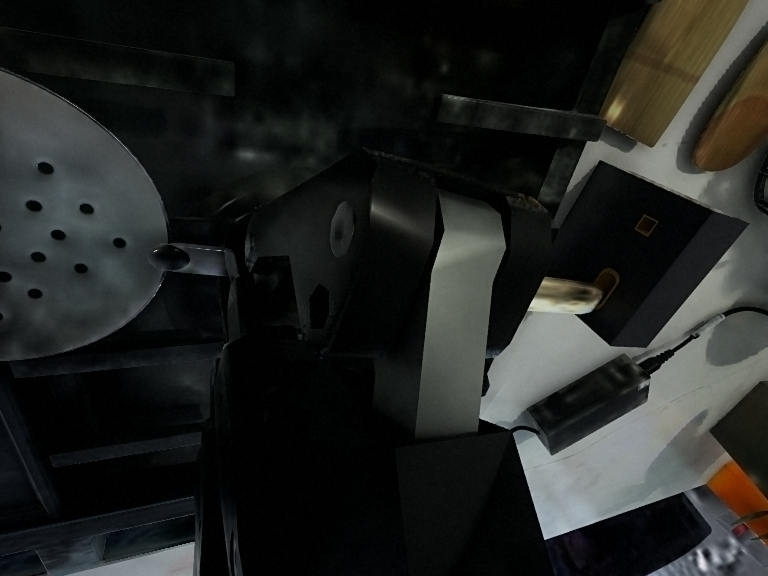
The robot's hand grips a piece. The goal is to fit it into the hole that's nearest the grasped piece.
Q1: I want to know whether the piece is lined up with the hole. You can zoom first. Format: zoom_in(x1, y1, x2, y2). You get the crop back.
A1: zoom_in(530, 260, 630, 360)
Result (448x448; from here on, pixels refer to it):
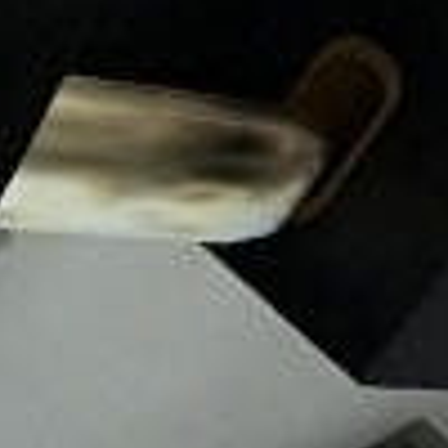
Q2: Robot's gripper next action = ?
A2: Tilt the piece's tail end 3° away from the camera, pivoting on its leading end. Move the piece 6.7 mm up in the image and 2.5 mm towards the camera. Then slide it straight in.
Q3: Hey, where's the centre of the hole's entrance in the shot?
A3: (320, 130)
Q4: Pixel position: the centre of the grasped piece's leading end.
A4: (289, 178)
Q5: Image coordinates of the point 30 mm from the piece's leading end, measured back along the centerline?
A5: (142, 161)
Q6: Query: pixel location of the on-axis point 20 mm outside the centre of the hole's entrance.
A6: (217, 115)
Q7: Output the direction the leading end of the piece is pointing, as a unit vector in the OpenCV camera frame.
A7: [0.86, 0.08, 0.51]
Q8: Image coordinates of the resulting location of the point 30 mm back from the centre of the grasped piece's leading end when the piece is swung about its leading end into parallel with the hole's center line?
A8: (130, 158)
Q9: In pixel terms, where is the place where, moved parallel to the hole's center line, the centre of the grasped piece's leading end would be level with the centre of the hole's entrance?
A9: (294, 178)
